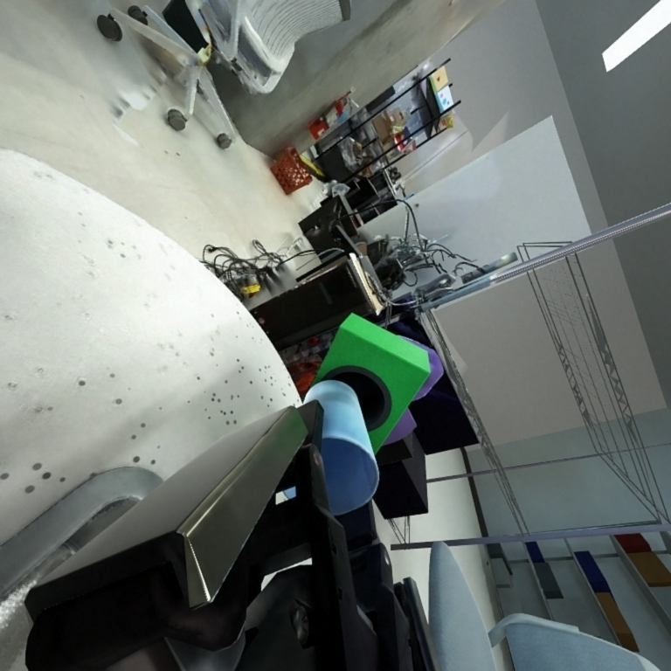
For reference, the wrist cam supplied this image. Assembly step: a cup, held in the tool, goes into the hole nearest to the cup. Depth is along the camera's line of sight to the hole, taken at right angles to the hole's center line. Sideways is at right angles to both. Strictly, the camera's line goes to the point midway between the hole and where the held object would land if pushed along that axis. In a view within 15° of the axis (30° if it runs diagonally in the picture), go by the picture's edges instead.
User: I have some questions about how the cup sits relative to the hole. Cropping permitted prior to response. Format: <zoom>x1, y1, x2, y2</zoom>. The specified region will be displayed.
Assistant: <zoom>230, 310, 430, 510</zoom>
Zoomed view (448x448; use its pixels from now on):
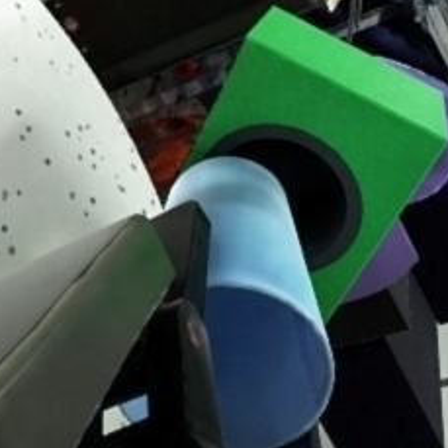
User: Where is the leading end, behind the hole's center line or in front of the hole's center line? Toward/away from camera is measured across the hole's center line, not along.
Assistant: behind
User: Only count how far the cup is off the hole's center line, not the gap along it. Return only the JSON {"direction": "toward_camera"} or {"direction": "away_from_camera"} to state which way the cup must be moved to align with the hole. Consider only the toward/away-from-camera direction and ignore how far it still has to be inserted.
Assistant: {"direction": "toward_camera"}
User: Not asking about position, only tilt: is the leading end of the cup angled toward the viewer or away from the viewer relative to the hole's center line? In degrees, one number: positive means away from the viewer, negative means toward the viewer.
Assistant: 6
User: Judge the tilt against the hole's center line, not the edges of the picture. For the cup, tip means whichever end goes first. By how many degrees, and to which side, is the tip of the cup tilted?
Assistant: 14° to the left
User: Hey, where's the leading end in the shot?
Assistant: (227, 209)
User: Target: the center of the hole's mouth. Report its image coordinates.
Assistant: (276, 202)
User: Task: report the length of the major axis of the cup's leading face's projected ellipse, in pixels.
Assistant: 120 px
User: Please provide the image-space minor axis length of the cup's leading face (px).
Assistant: 105 px
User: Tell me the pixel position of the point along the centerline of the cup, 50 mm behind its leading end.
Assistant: (223, 323)
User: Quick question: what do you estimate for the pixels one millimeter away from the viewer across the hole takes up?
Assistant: 2.7
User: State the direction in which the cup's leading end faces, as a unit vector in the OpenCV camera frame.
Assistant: [0.01, -0.30, 0.95]
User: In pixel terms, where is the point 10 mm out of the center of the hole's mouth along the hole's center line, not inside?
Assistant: (269, 219)
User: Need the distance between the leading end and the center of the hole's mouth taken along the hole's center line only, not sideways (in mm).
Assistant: 5.4 mm
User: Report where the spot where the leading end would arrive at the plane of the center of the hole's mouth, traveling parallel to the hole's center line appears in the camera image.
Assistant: (232, 200)
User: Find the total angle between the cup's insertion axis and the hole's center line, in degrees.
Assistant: 15°
